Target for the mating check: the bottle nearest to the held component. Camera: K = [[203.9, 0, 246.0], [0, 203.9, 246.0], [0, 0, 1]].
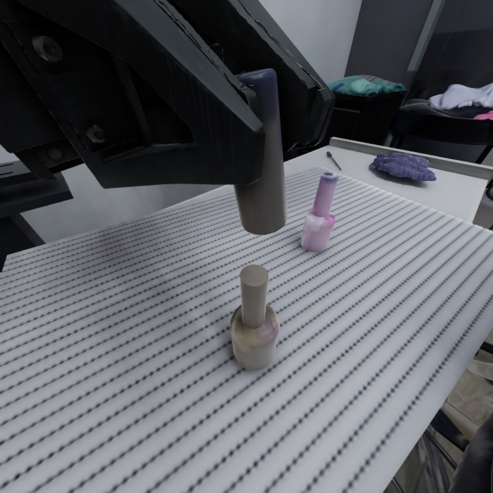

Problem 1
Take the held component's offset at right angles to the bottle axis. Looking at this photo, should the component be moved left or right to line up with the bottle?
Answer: It should be moved left.
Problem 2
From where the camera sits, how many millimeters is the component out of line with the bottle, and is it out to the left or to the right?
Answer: 3.0 mm, to the right
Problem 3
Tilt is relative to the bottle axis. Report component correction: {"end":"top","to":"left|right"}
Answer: {"end":"top","to":"right"}
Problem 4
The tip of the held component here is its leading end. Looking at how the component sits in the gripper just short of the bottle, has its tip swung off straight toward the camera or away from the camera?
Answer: Its tip has swung 2° away from the camera.
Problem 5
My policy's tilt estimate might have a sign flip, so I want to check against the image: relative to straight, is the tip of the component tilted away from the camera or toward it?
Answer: The tip is tilted away from the camera.
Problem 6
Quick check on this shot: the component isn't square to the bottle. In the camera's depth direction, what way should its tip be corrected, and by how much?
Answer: Toward the camera, 2°
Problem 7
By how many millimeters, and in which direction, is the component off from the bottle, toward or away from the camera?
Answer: 1.9 mm away from the camera
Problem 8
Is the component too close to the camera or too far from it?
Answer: Too far
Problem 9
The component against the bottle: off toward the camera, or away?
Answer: away
